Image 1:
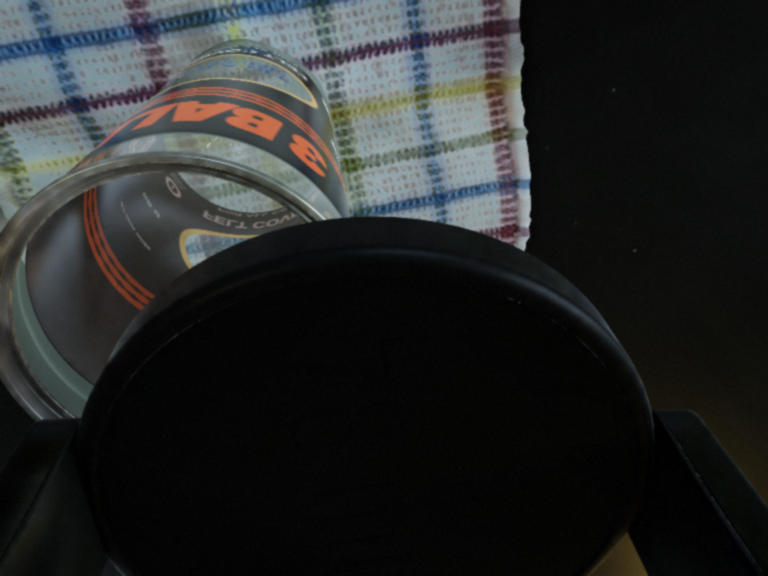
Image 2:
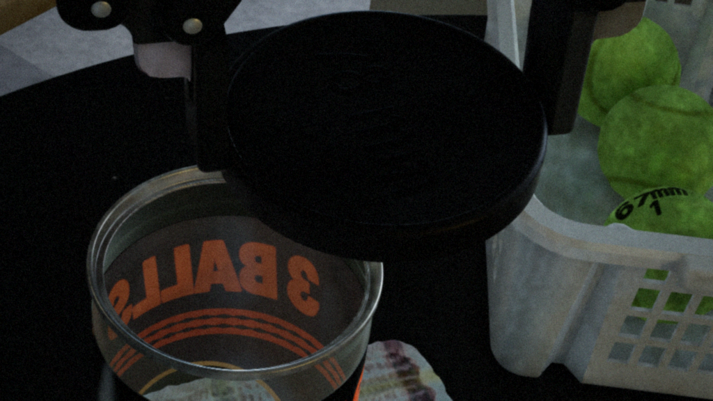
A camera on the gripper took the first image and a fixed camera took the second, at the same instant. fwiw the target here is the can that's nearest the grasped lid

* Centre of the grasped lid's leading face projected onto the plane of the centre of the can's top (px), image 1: (351, 327)
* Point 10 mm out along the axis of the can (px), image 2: (239, 230)
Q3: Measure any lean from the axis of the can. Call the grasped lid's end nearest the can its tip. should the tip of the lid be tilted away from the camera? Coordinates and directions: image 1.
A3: yes
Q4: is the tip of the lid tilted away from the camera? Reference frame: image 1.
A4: no
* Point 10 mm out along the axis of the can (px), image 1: (178, 370)
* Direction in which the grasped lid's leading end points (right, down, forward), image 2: [-0.06, 0.69, 0.72]
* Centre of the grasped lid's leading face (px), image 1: (369, 455)
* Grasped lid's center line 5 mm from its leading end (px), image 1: (371, 481)
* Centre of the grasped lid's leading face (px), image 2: (379, 139)
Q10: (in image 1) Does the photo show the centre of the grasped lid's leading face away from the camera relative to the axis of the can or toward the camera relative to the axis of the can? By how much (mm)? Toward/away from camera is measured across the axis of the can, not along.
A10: Toward, 5 mm
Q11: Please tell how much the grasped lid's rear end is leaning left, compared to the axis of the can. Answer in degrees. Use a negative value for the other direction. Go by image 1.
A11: 3.4
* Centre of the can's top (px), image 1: (187, 340)
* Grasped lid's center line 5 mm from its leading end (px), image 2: (380, 124)
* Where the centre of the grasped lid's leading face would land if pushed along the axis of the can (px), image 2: (360, 247)
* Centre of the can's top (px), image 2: (237, 258)
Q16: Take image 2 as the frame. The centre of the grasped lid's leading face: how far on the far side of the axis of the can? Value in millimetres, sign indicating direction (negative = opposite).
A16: 10
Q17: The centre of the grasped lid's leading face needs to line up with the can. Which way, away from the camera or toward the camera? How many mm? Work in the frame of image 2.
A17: Toward, 10 mm
